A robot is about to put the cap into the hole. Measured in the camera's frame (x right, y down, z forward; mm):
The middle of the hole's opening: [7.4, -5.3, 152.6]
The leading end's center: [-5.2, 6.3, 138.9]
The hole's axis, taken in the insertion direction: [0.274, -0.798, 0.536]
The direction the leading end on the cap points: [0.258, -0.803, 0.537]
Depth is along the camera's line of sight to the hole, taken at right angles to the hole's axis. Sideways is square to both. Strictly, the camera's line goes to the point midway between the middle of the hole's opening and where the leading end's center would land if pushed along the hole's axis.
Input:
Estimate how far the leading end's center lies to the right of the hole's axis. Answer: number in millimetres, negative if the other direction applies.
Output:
-8.1
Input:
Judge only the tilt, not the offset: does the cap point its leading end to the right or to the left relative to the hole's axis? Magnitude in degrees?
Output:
1.0° left
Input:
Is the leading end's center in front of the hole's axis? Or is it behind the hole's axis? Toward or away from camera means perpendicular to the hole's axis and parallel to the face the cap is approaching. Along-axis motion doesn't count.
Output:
In front
